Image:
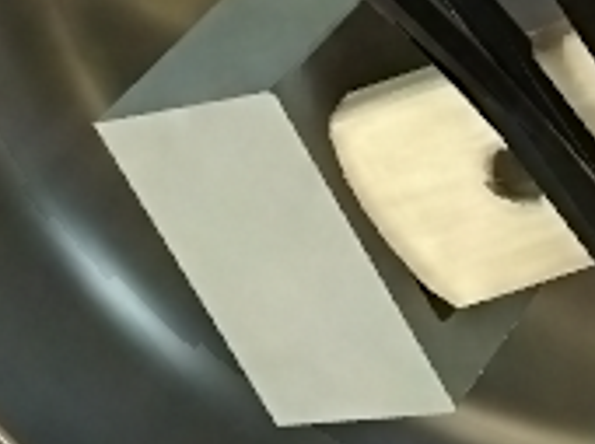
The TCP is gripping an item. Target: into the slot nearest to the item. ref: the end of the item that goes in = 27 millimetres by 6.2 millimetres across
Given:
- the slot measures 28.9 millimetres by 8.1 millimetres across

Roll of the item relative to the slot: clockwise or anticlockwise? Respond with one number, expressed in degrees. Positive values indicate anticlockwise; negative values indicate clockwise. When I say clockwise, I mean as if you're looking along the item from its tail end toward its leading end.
-1
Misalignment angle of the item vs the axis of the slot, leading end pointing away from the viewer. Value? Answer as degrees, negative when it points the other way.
-2
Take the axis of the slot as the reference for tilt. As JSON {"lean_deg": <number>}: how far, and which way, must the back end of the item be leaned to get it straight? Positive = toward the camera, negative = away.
{"lean_deg": 2}
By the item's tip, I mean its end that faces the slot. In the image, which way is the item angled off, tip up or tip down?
Tip down
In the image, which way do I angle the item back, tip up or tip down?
Tip up
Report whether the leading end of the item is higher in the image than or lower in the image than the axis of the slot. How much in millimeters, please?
lower, 0.2 mm
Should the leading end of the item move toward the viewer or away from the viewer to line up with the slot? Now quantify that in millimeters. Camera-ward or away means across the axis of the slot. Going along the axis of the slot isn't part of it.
away, 4.6 mm
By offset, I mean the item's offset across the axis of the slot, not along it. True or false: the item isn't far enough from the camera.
True
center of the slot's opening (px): [402, 204]
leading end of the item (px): [379, 209]
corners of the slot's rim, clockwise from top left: [362, 79], [475, 282], [442, 327], [324, 121]
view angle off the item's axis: 51 deg
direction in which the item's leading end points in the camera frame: [-0.80, 0.35, 0.48]
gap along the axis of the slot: 0.6 mm
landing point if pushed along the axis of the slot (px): [375, 210]
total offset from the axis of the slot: 4.6 mm
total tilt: 9 deg
